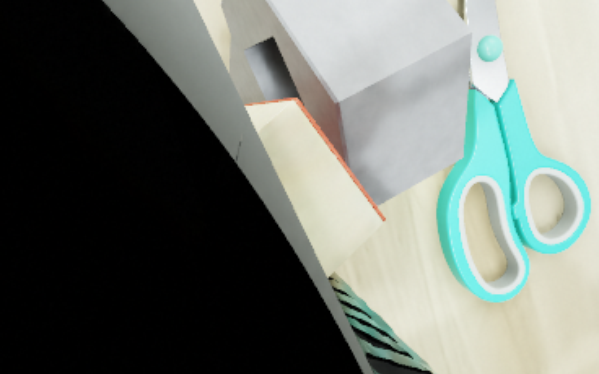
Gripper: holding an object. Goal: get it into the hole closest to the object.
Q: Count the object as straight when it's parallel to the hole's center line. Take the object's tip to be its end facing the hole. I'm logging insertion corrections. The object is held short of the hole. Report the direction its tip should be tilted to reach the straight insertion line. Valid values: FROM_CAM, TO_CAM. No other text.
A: TO_CAM
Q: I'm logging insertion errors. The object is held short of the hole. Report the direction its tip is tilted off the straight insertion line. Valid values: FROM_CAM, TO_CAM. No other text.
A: FROM_CAM
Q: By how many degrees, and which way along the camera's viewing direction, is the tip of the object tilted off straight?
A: 3.3° away from the camera
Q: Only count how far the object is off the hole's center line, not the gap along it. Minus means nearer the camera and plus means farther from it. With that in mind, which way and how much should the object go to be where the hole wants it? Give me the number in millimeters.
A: +22.9 mm
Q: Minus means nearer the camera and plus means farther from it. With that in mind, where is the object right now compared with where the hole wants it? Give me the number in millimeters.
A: -22.9 mm
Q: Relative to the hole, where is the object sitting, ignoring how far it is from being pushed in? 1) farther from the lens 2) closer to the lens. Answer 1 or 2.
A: 2
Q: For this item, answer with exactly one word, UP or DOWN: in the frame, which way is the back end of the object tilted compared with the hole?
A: DOWN
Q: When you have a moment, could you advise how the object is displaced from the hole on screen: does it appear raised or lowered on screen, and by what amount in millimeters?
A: Lowered, 13.7 mm
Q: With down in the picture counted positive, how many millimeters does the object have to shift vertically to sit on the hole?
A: -13.7 mm
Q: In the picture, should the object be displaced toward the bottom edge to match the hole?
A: No
